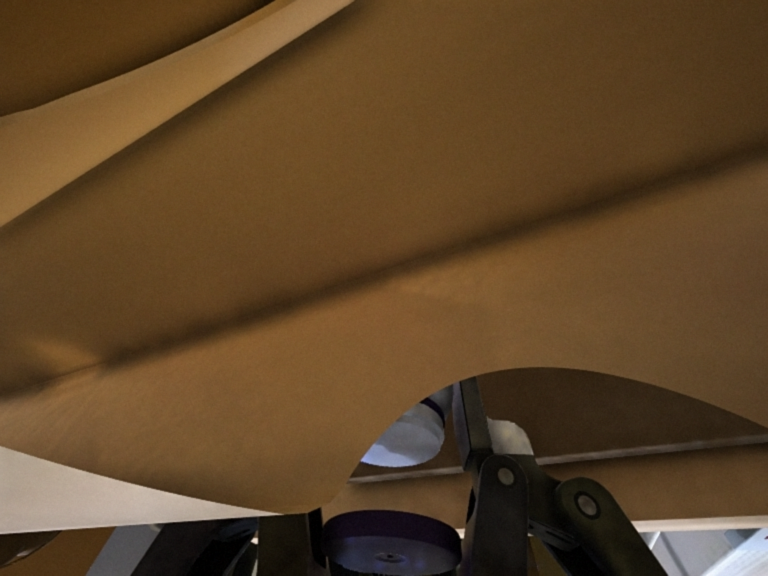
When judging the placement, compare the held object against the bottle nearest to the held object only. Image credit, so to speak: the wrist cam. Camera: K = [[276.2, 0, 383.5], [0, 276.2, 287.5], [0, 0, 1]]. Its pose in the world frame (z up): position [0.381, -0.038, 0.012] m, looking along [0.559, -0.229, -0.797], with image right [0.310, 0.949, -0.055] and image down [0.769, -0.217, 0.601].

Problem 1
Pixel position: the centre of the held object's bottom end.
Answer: (389, 535)
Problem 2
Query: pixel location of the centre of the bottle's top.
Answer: (389, 446)
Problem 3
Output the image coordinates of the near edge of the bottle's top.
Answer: (390, 420)
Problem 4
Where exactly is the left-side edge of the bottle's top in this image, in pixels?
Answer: (339, 443)
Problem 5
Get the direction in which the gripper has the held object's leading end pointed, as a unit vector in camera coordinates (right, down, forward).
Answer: [0.06, -0.56, 0.82]
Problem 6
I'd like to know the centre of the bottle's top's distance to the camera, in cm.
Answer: 11.1 cm
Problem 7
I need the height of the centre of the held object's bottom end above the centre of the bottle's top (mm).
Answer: 22.8 mm
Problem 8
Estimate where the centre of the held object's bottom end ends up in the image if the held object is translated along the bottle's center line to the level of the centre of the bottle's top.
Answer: (392, 450)
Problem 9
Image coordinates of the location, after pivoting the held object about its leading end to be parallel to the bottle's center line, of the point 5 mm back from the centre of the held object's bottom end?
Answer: (388, 559)
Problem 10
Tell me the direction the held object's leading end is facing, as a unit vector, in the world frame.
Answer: [0.05, -0.01, -1.00]
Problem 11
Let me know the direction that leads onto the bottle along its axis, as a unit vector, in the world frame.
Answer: [0.00, 0.00, -1.00]
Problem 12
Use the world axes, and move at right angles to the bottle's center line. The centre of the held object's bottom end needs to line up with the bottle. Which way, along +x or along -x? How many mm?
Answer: -x, 3.2 mm
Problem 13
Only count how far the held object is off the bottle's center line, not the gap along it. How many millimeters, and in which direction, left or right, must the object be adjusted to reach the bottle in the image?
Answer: 0.9 mm, left
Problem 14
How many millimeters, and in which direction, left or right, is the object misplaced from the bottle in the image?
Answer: 0.9 mm, right
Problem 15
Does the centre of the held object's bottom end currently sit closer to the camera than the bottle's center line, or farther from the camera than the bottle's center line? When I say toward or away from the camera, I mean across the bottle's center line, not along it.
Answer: Farther
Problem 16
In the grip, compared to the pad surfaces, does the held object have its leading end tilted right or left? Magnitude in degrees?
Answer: Right, 1.7°
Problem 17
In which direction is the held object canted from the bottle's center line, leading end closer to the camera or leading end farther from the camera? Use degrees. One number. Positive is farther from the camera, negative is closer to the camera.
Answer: 2.7
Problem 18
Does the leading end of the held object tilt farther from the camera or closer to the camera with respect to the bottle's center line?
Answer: Farther
